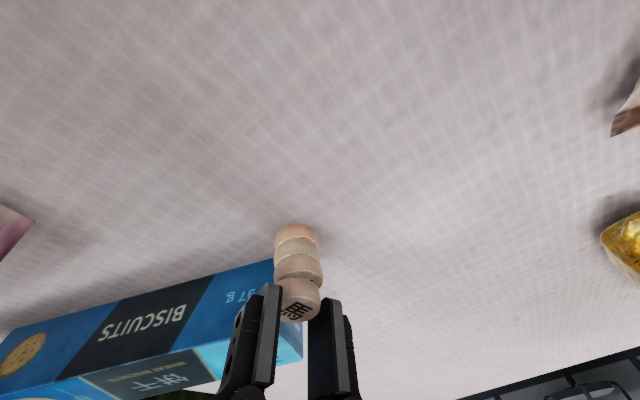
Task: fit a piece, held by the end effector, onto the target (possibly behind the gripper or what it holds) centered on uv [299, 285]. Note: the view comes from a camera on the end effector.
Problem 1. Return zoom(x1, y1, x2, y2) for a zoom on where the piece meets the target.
zoom(240, 240, 340, 340)
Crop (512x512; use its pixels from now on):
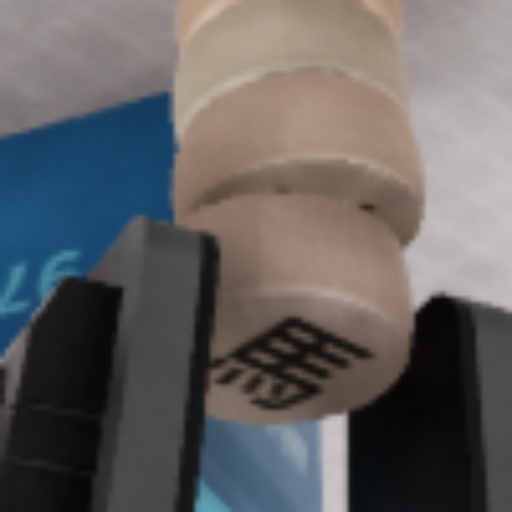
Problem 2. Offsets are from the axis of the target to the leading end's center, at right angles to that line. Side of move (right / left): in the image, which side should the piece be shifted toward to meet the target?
Right
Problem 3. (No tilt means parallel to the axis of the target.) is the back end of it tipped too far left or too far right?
left
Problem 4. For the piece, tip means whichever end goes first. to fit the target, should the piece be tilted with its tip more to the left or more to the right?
left
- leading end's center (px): (279, 261)
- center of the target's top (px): (302, 231)
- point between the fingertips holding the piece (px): (287, 378)
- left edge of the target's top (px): (175, 242)
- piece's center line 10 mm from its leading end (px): (277, 359)
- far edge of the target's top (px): (305, 296)
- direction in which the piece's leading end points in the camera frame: [-0.06, -0.63, 0.78]
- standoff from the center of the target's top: 2.2 mm
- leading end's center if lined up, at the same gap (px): (303, 251)
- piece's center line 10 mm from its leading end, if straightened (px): (284, 360)
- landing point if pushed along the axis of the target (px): (278, 241)
